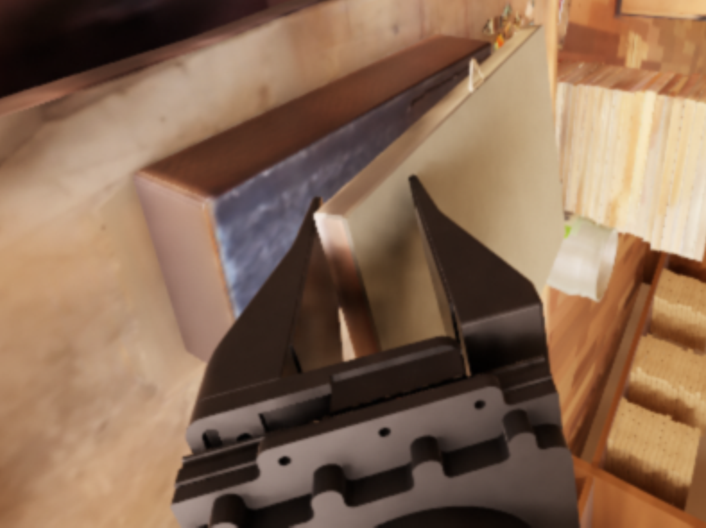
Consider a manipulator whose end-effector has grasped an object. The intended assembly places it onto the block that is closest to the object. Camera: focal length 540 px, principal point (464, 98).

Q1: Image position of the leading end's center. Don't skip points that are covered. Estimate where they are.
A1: (478, 226)

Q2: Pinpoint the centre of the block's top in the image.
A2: (400, 175)

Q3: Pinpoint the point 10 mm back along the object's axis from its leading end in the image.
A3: (496, 228)

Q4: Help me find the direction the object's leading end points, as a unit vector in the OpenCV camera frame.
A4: [-0.91, -0.01, 0.43]

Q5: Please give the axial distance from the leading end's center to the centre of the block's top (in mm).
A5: 53.3 mm

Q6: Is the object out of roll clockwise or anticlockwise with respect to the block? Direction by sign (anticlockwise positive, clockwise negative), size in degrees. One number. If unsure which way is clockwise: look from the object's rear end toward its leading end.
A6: +1

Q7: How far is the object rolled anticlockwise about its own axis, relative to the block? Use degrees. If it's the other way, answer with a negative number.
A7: +1

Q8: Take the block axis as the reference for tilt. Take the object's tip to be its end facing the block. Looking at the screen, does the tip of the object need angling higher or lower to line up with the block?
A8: Higher

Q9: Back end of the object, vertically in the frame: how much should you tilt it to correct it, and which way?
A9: 10°, down

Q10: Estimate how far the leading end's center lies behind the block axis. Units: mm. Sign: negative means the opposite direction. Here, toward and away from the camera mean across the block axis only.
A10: +6.8
